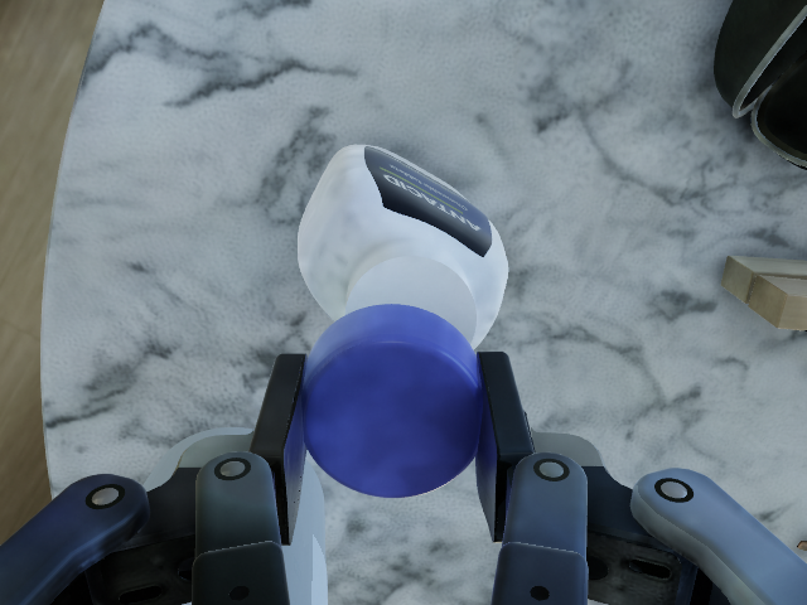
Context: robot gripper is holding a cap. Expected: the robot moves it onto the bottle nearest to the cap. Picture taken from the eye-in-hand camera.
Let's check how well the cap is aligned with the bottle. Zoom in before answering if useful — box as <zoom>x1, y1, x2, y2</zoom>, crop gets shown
<zoom>280, 210, 580, 510</zoom>
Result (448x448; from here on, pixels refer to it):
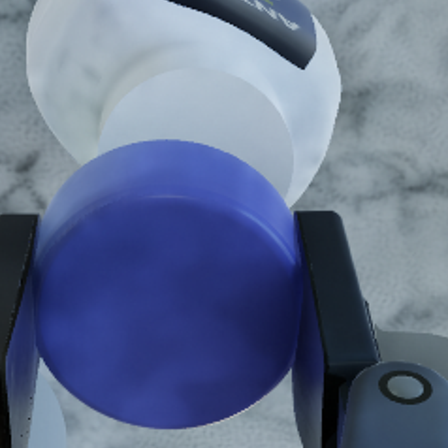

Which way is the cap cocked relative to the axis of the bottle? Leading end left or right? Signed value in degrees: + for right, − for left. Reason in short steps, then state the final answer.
Leading end at [169, 261]
10 mm back along its center line: [168, 297]
If it were straight, that would be at [170, 293]
The difference has a component of 2.4 px left
At about 7.16 px/mm, that's 2.4 / 7.16 = 0.3 mm
Its tail end leans asin(0.3 / 10) = 2° that way, so its leading end points right
Answer: 2

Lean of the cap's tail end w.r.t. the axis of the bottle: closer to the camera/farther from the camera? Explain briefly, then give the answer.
Leading end at [169, 261]
10 mm back along its center line: [168, 297]
If it were straight, that would be at [170, 293]
The difference has a component of 4.1 px farther from the camera
At about 6.38 px/mm, that's 4.1 / 6.38 = 0.6 mm
Its tail end leans asin(0.6 / 10) = 3° that way, so its leading end points closer to the camera
Answer: farther

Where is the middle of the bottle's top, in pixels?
[194, 164]

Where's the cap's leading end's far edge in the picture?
[179, 372]

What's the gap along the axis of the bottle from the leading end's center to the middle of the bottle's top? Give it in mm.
34.8 mm

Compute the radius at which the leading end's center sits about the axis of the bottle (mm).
5.6 mm
